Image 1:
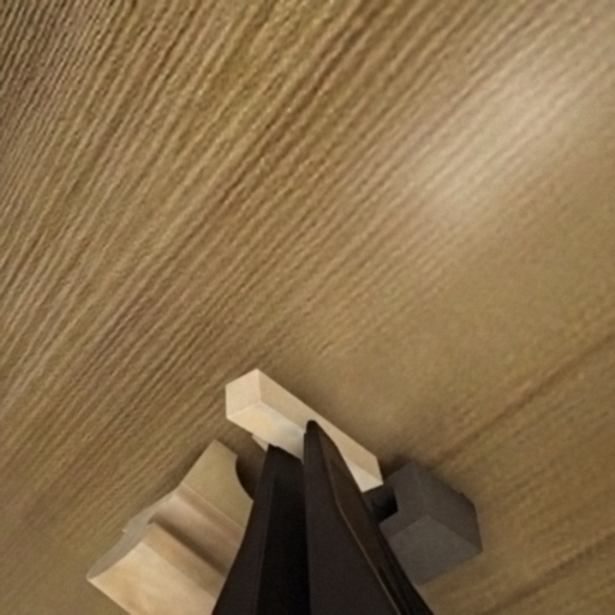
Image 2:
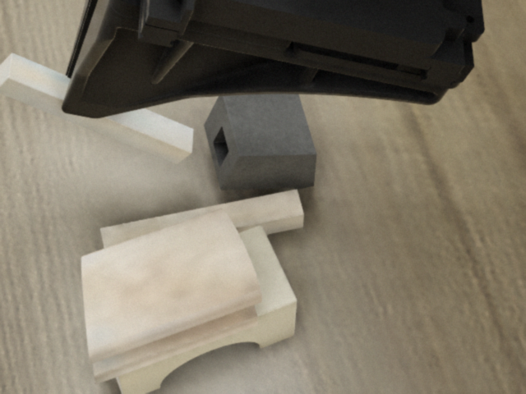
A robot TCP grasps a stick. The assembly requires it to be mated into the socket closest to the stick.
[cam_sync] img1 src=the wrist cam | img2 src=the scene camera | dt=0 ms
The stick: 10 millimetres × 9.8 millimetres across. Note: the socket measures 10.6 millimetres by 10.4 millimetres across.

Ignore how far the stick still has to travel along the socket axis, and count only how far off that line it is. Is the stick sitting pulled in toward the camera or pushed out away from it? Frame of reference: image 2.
Pushed out away from the camera, 6 mm.
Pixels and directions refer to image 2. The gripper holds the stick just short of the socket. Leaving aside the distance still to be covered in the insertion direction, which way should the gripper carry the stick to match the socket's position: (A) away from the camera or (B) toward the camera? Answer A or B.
B
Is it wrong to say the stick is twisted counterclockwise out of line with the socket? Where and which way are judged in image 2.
Yes
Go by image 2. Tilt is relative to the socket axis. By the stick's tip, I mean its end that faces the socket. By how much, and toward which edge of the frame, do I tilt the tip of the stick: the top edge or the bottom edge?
21° toward the top edge
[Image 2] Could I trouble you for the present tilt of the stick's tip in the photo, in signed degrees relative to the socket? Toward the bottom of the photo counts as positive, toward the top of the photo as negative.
+21°
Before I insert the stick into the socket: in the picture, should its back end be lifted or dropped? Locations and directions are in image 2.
Dropped
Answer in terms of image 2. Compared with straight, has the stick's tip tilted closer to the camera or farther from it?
Farther from the camera.
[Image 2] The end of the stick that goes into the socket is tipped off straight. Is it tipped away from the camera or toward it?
away
